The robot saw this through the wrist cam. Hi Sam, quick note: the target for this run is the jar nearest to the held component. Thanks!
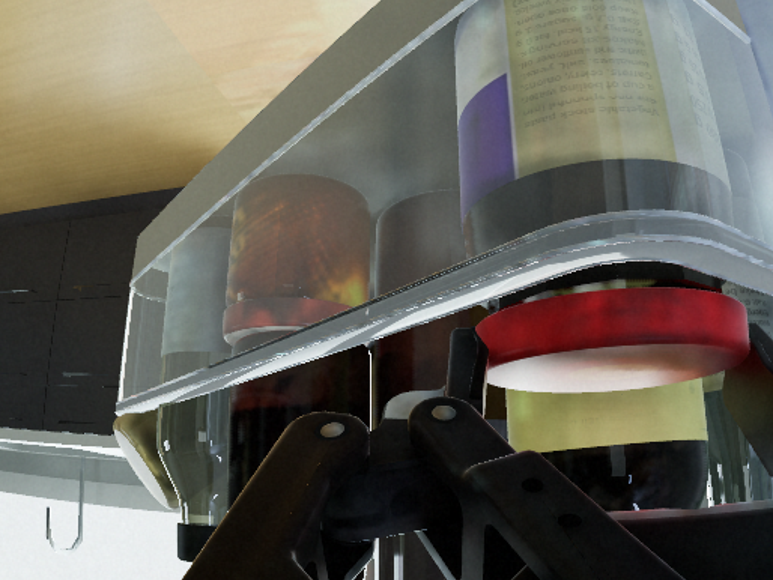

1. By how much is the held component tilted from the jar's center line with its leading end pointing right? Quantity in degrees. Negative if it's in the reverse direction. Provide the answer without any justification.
1
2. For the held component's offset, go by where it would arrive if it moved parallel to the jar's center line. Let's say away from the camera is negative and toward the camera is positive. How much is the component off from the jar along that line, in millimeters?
+3.5 mm
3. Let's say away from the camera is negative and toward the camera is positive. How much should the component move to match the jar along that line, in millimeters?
-3.5 mm
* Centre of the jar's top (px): (608, 317)
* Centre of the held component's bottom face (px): (610, 326)
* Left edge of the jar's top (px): (490, 328)
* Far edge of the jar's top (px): (610, 342)
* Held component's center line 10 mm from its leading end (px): (613, 368)
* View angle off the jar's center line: 76°
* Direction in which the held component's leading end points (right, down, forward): [-0.01, -0.93, 0.37]
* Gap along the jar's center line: 3.1 mm
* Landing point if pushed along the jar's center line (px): (609, 313)
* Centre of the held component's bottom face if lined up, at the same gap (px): (609, 330)
